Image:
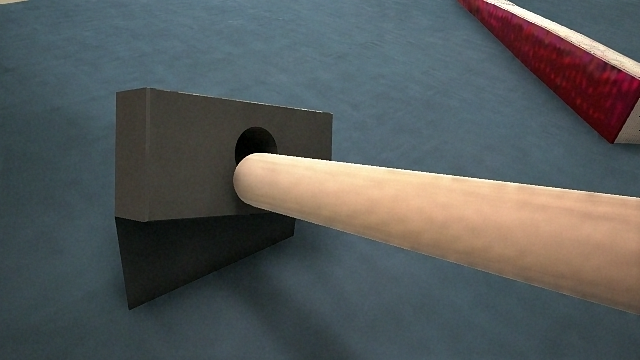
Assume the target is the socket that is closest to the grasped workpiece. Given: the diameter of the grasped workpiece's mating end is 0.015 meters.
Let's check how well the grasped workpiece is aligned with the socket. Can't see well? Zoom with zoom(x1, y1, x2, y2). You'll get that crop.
zoom(170, 50, 410, 290)
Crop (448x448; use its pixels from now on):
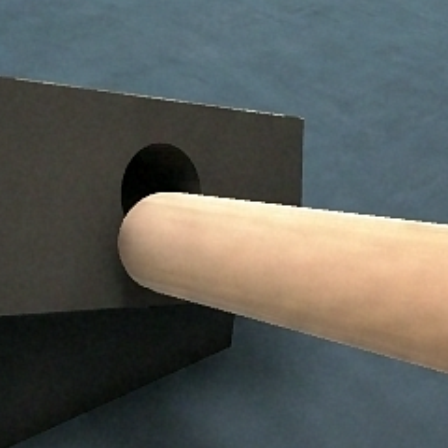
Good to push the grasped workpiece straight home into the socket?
No. Tilt the grasped workpiece's rear end 3.7° toward the top of the picture and 10.1° to the far side, pivoting on its leading end. Shift the grasped workpiece 7 mm toward the top of the picture and 3 mm to the far side. Then guide it straight in.
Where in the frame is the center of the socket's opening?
(162, 194)
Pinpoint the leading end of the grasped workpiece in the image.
(155, 239)
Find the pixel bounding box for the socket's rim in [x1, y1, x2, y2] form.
[120, 142, 201, 245]
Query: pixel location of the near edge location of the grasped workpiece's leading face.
(113, 238)
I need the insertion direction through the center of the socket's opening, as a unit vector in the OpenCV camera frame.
[-0.74, -0.04, 0.67]
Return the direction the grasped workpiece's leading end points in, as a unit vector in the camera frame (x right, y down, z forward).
[-0.60, -0.10, 0.79]
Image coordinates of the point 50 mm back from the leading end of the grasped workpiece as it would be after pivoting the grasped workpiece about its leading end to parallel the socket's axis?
(441, 257)
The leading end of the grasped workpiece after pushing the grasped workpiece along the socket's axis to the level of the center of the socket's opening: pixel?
(145, 239)
